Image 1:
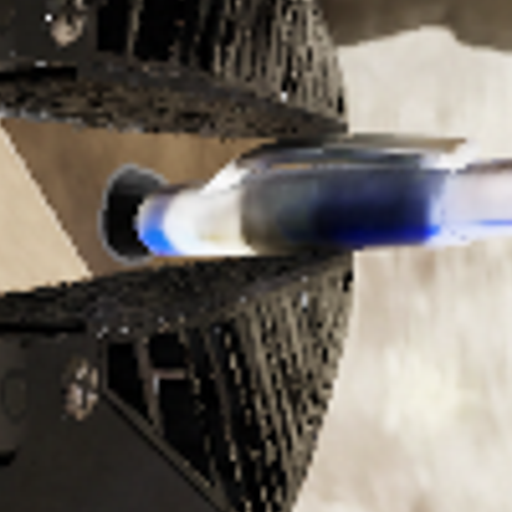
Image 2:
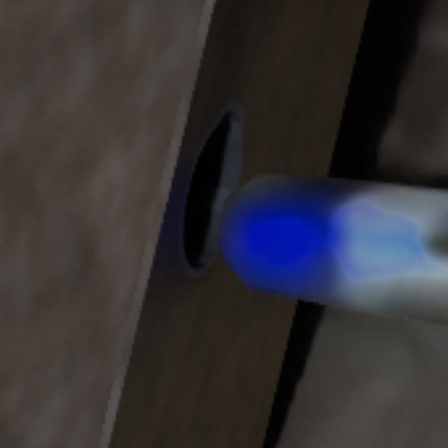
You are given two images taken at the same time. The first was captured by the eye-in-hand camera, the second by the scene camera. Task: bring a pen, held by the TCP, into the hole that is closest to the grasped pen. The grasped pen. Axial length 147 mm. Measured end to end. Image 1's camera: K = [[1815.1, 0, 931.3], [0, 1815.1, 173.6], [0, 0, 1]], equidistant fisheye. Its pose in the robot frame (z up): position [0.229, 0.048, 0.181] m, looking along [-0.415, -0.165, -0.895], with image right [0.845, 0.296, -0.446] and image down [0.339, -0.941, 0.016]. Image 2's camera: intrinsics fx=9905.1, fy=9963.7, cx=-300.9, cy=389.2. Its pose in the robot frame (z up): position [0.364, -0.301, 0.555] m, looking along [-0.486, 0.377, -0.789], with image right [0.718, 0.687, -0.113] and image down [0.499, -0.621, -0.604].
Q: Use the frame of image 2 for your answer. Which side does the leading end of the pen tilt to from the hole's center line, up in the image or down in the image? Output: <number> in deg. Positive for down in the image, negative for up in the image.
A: 5
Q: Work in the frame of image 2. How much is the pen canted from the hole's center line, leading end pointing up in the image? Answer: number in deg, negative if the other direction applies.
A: -5
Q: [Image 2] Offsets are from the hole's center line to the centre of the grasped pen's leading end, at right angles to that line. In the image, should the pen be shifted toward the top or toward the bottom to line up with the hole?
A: Toward the top
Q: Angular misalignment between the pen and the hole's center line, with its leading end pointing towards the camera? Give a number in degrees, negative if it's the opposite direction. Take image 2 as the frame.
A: -6
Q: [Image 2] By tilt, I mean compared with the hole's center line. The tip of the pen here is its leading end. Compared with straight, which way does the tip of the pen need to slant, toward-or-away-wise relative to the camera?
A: Toward the camera
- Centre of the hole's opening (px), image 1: [138, 216]
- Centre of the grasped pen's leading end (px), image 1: [159, 218]
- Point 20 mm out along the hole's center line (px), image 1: [242, 212]
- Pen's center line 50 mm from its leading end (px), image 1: [411, 205]
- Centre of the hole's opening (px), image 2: [211, 196]
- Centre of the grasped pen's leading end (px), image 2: [233, 227]
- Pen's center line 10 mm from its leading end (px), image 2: [372, 248]
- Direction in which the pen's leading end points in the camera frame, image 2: [-0.90, -0.14, 0.40]
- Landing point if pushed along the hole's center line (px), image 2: [211, 222]
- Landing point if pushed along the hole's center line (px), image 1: [152, 219]
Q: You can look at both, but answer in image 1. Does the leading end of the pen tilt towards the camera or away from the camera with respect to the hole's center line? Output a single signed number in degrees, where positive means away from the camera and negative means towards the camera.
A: 7
